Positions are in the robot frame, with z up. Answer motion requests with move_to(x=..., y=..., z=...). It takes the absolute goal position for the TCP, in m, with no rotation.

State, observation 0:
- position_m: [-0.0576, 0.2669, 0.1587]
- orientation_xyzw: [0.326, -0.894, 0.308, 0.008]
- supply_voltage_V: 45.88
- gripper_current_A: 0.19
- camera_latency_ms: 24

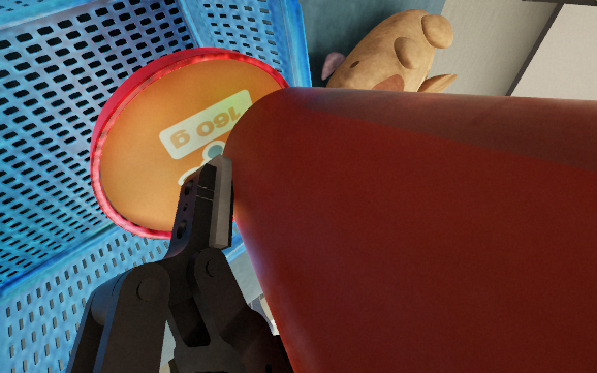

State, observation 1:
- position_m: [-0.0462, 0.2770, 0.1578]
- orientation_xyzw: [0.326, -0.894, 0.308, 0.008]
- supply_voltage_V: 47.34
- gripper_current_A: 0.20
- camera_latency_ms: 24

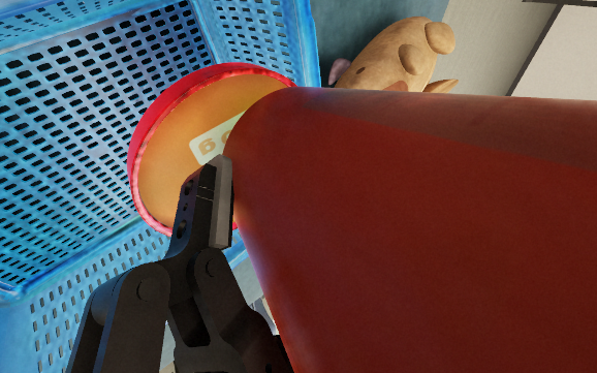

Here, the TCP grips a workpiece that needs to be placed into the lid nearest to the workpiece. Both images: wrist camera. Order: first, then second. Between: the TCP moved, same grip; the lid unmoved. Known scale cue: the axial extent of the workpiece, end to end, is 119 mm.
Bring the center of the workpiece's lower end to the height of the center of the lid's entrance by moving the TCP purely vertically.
move_to(x=-0.0462, y=0.2770, z=0.1379)

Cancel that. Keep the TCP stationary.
move_to(x=-0.0462, y=0.2770, z=0.1578)

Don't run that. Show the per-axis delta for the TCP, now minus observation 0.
[0.0114, 0.0101, -0.0009]
